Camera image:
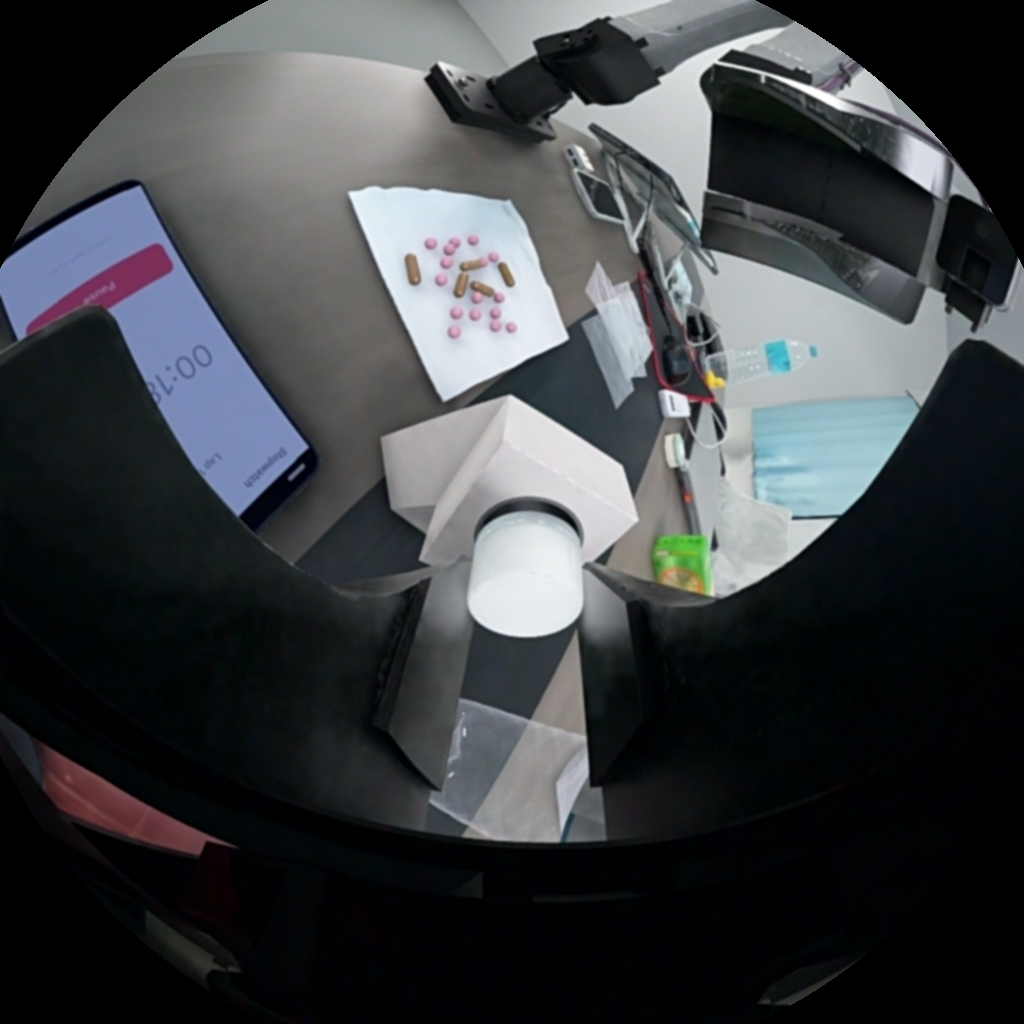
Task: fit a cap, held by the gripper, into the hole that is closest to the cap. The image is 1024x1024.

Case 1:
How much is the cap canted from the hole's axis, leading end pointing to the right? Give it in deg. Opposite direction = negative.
-0.1
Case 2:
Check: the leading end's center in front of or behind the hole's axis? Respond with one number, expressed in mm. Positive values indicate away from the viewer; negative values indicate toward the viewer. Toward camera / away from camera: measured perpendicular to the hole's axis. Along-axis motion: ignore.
-3.4
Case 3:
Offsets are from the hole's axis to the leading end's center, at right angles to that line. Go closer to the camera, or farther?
Farther.
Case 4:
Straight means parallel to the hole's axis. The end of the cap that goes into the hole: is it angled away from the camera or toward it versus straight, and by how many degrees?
Toward the camera, 1.8°
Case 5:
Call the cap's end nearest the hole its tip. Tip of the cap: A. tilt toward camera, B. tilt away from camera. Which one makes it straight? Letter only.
B
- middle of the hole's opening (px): x=528, y=540
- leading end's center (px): x=527, y=551
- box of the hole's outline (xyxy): [478, 500, 579, 574]
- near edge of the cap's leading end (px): x=529, y=510
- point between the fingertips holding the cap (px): x=525, y=556
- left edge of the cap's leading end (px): x=473, y=549
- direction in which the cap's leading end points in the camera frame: [0.06, -0.66, 0.75]
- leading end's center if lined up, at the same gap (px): x=527, y=559
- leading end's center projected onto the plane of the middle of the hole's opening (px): x=528, y=532
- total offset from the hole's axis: 3.4 mm
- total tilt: 1.8 degrees
